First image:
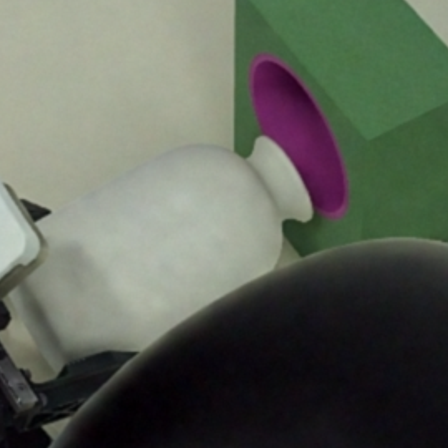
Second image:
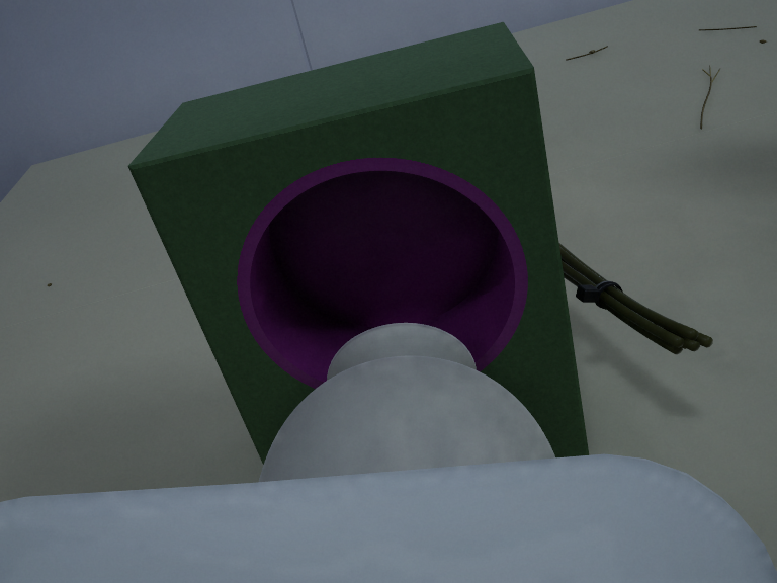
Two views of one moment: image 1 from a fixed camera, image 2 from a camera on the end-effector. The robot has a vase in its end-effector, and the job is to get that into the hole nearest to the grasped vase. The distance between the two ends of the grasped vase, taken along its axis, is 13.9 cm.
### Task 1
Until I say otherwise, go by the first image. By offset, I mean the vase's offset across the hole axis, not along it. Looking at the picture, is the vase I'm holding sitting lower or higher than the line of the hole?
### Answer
lower

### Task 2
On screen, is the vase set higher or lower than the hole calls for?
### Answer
lower

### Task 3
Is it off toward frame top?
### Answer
No

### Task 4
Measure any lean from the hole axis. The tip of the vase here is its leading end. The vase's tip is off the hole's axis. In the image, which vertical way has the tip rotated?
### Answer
Up

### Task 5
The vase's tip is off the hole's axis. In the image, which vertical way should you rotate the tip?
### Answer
Down

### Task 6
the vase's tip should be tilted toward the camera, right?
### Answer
no

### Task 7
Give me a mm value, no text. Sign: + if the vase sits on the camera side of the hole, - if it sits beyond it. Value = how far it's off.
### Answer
-24.8
